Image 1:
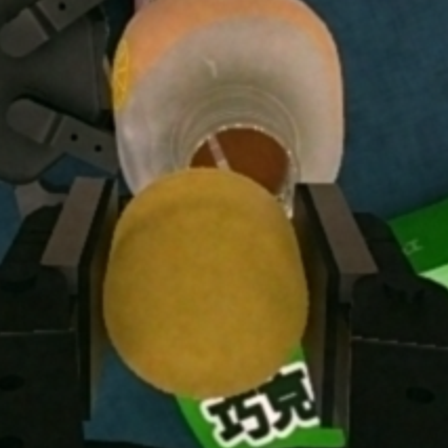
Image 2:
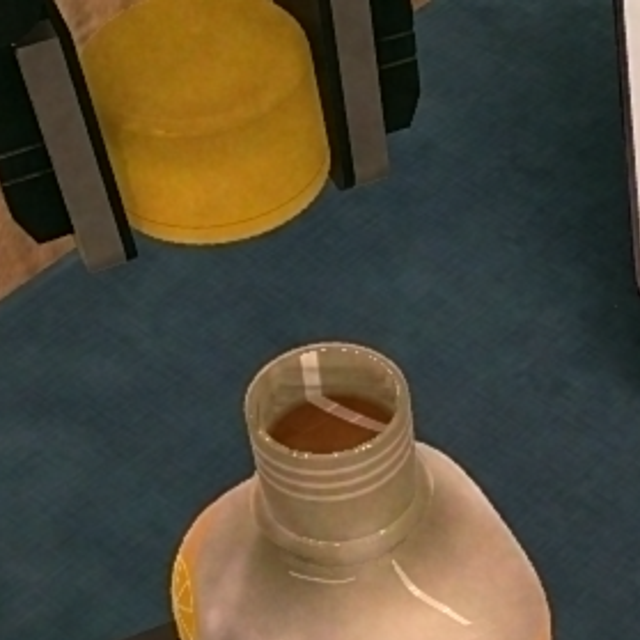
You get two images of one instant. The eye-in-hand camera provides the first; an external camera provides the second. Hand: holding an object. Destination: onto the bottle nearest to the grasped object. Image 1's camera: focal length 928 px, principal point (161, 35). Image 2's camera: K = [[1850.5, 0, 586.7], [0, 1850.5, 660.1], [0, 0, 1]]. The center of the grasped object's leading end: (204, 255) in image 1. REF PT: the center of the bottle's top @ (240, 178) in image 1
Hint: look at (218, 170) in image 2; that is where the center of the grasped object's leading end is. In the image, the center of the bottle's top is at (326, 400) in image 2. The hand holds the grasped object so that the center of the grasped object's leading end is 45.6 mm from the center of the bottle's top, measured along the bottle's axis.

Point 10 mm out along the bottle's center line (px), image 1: (244, 196)
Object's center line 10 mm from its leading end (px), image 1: (204, 282)
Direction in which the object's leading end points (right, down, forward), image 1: [0.04, -0.18, 0.98]
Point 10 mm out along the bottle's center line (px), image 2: (319, 354)
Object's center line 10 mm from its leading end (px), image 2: (203, 109)
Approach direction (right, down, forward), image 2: [-0.01, 0.58, 0.81]
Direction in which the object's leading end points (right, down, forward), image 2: [0.03, 0.60, 0.80]
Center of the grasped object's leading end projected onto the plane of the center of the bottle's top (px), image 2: (263, 403)
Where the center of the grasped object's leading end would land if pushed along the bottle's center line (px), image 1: (197, 162)
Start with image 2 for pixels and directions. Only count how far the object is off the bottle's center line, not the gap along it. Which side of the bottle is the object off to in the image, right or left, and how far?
Left, 10 mm
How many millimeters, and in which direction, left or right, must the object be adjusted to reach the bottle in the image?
10 mm, right
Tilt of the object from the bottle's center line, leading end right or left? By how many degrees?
2° right
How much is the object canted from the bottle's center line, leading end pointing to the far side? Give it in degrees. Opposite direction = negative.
-1
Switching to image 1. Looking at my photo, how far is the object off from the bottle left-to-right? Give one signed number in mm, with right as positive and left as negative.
-9 mm
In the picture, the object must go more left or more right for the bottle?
More right
